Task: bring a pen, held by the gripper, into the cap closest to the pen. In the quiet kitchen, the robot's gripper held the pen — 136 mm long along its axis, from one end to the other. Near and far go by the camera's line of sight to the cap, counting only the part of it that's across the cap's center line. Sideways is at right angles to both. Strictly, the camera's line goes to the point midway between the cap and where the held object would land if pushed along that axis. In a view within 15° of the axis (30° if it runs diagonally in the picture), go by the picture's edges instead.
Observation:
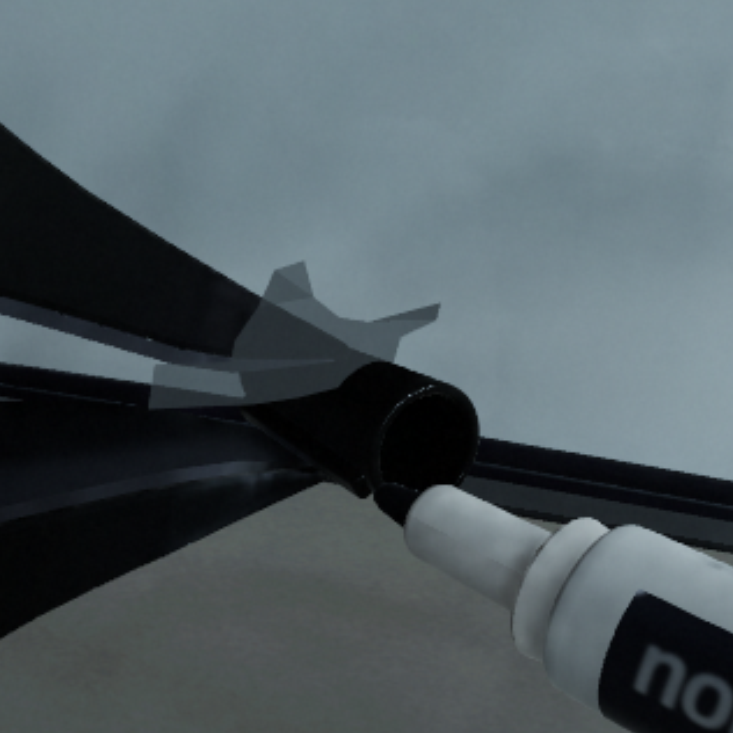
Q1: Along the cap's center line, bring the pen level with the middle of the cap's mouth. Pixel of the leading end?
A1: [362, 481]
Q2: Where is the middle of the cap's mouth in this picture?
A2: [428, 449]
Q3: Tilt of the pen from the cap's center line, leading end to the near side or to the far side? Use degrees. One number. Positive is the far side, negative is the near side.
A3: -8
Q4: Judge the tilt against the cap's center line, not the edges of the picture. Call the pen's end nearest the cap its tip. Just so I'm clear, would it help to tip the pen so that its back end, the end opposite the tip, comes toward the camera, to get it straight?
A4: Yes
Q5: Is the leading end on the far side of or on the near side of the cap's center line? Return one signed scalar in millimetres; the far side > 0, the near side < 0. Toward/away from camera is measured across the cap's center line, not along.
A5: -5
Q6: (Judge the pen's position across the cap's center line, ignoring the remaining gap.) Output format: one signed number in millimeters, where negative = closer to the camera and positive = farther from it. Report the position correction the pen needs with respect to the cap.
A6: 5
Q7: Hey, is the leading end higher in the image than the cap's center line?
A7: No
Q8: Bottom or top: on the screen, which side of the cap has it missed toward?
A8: bottom
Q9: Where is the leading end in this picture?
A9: [377, 491]
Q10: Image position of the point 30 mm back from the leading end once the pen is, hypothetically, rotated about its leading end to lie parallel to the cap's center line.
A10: [598, 633]
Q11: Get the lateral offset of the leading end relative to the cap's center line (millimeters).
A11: 8 mm
